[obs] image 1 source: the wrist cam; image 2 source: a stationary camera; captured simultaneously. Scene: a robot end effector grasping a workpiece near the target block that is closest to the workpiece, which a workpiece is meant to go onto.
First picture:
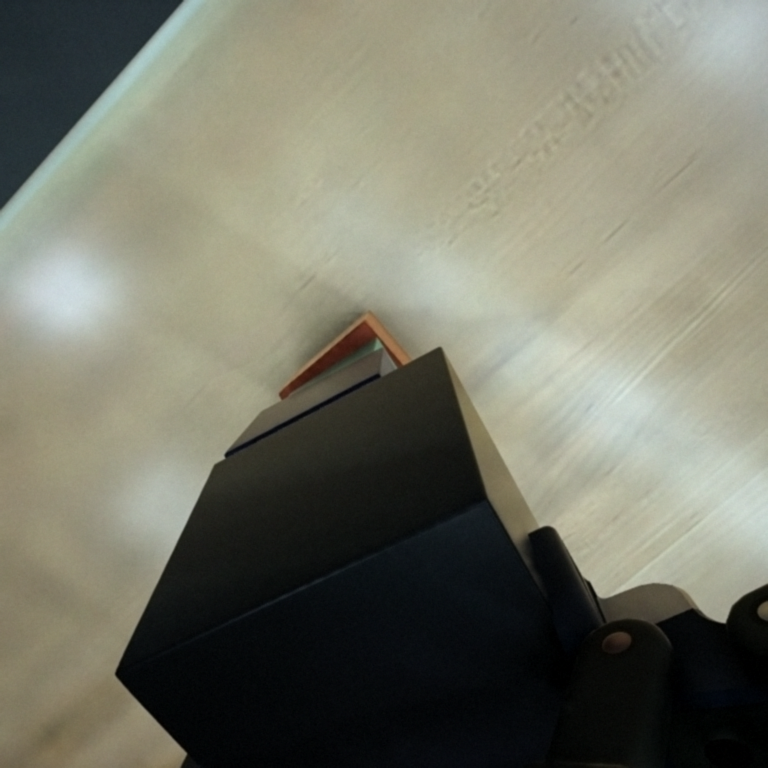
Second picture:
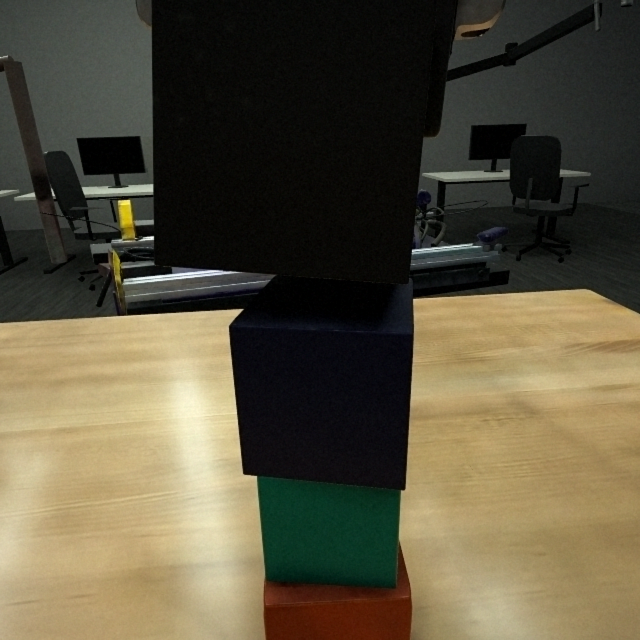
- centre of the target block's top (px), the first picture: [343, 490]
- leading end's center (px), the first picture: [386, 504]
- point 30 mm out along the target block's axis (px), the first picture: [332, 536]
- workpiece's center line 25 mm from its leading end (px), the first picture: [388, 564]
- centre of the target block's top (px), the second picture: [331, 298]
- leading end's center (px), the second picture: [301, 264]
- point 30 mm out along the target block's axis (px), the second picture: [329, 198]
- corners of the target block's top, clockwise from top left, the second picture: [274, 274], [413, 277], [415, 333], [225, 325]
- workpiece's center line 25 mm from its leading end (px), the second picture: [305, 183]
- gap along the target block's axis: 8.7 mm
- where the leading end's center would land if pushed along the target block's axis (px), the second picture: [302, 290]
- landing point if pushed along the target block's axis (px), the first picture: [386, 492]
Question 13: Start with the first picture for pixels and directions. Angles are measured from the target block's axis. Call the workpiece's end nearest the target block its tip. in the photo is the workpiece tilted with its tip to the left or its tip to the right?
left
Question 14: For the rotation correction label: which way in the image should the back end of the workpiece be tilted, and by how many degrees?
Left, 4°
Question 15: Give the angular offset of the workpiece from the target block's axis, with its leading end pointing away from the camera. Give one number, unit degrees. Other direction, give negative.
-10
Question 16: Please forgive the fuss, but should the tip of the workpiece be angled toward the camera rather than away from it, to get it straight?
No
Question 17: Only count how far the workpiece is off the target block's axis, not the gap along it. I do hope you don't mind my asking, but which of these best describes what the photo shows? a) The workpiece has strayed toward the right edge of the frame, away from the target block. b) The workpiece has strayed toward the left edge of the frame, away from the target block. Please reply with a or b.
a
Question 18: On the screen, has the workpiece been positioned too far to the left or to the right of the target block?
It has been positioned too far to the right.
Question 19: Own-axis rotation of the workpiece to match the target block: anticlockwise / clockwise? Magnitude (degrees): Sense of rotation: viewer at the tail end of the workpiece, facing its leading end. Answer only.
1° clockwise
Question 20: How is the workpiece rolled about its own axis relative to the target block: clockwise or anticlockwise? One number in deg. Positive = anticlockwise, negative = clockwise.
+1
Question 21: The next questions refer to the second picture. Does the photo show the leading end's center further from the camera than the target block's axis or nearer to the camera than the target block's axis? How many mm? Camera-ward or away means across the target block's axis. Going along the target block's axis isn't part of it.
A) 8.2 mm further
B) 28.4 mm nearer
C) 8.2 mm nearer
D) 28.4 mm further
A
